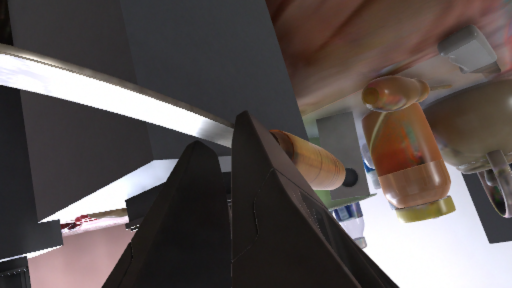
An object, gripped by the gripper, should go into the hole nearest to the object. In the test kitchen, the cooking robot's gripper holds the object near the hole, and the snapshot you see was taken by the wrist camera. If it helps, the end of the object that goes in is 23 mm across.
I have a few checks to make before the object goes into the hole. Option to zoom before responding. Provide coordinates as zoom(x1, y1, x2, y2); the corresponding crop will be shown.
zoom(290, 120, 400, 230)
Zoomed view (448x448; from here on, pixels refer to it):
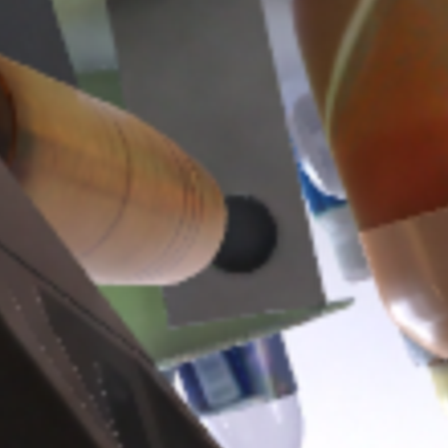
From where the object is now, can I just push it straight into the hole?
No. Swing the object's back end 10 degrees to the right and 4 degrees toward the bottom of the picture, pivoting on its leading end. Then slide it straight in.
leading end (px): [158, 217]
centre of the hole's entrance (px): [234, 233]
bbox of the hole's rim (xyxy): [192, 192, 277, 275]
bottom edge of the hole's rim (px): [235, 275]
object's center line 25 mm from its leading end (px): [108, 199]
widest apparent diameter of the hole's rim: 86 px
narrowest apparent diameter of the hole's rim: 82 px
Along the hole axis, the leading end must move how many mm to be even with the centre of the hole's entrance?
Can't tell exactly when looking along the axis: probably 180 to 223 mm. A look from the side would help.
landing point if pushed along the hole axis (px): [233, 234]
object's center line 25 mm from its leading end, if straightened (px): [138, 212]
